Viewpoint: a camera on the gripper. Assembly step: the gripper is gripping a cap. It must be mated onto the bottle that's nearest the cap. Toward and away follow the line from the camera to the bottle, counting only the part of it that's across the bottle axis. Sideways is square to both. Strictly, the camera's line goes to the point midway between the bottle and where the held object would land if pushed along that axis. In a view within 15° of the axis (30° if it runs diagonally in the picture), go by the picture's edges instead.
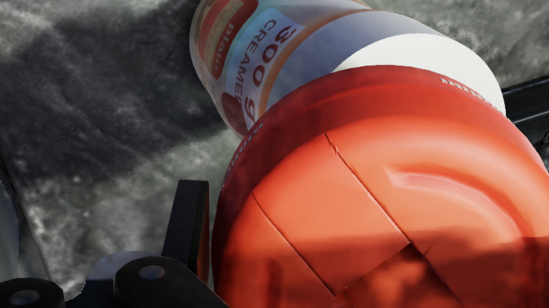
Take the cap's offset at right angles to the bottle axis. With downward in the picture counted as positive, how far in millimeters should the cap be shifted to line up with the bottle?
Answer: -18.1 mm
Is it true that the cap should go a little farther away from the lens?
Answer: Yes
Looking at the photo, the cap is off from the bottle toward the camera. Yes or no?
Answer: Yes
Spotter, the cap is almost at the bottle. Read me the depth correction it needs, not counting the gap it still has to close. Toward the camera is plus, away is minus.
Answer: -15.7 mm
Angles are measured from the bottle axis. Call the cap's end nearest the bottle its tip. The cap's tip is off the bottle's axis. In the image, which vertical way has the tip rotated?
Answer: Up
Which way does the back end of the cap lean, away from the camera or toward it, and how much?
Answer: Toward the camera, 9.1 degrees.
